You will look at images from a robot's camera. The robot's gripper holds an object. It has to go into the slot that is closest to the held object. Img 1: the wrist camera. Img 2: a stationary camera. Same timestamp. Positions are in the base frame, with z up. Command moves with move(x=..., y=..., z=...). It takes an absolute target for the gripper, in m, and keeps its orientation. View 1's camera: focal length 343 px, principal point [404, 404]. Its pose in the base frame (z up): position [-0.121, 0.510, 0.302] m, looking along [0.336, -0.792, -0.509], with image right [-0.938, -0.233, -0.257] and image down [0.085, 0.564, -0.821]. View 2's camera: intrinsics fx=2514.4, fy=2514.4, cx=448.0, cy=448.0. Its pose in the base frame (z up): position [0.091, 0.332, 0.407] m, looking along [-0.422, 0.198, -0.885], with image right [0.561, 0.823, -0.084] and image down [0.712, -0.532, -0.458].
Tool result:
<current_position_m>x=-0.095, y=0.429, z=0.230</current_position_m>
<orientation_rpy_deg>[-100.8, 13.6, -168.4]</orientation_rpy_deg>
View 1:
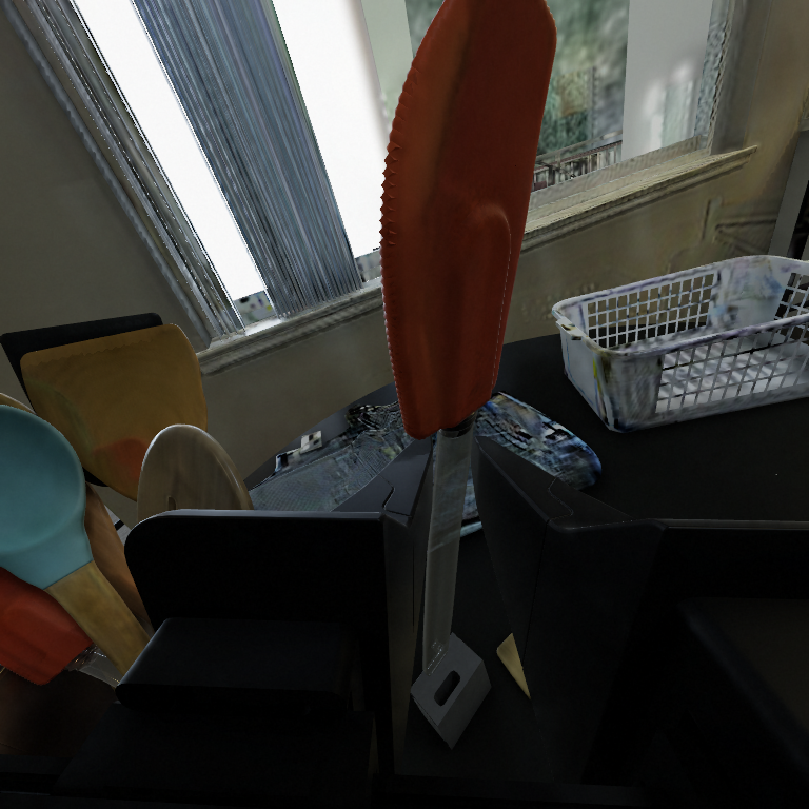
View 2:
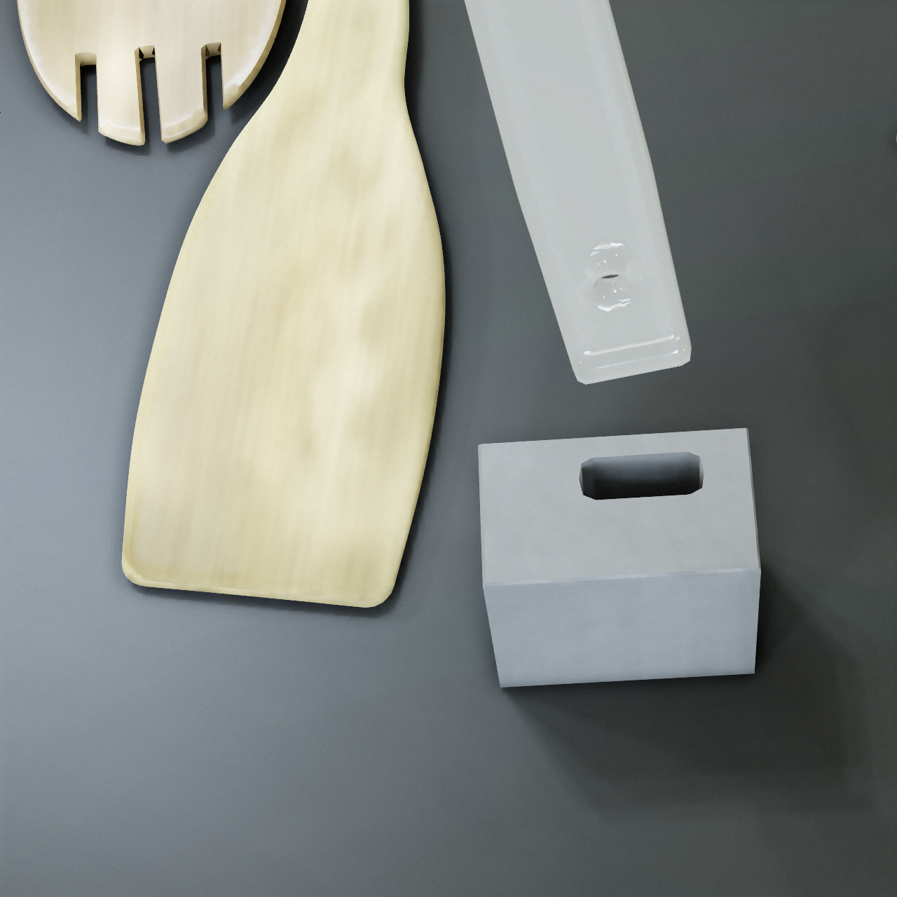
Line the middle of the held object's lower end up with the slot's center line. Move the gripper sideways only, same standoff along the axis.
move(x=-0.095, y=0.429, z=0.230)

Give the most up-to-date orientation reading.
[-100.8, 13.6, -168.4]

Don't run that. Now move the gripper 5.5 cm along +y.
move(x=-0.095, y=0.484, z=0.230)
